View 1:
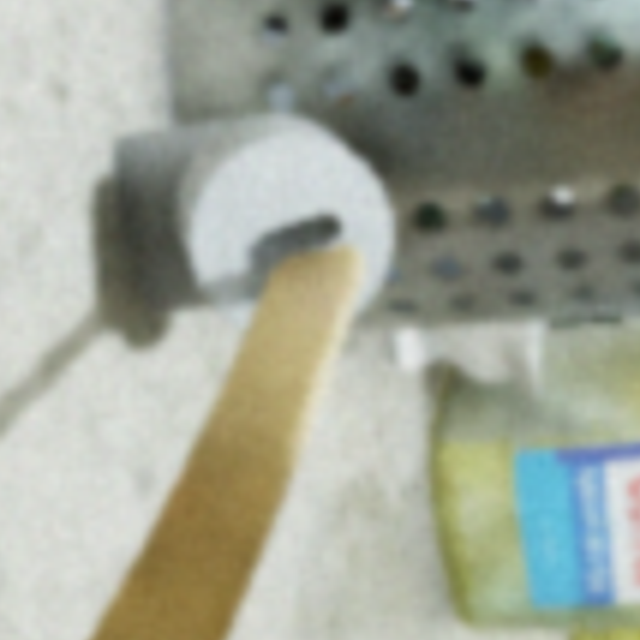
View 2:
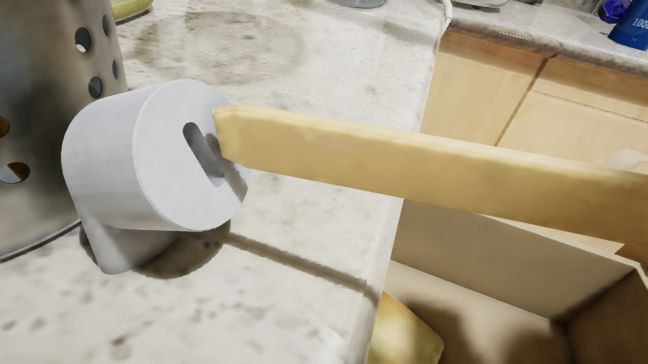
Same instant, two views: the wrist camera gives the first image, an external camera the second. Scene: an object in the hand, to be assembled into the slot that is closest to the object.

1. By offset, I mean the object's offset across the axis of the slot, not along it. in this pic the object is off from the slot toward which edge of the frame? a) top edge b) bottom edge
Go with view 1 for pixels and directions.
b
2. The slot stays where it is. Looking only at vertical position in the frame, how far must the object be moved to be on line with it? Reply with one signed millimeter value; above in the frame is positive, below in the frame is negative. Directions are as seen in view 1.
+2.0 mm
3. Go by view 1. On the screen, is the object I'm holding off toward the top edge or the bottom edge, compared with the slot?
bottom
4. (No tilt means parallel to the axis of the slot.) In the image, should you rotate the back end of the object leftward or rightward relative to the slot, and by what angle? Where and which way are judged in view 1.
Rightward, 16°
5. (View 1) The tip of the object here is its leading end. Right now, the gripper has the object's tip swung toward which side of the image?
Right
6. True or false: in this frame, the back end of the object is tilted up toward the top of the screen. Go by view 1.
False
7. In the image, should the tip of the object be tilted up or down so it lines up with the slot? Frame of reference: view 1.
down
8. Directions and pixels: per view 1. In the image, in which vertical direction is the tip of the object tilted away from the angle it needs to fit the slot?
Up
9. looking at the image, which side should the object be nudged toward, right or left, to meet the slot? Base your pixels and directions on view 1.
left
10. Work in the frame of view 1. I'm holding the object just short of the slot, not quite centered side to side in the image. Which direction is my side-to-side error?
Rightward.
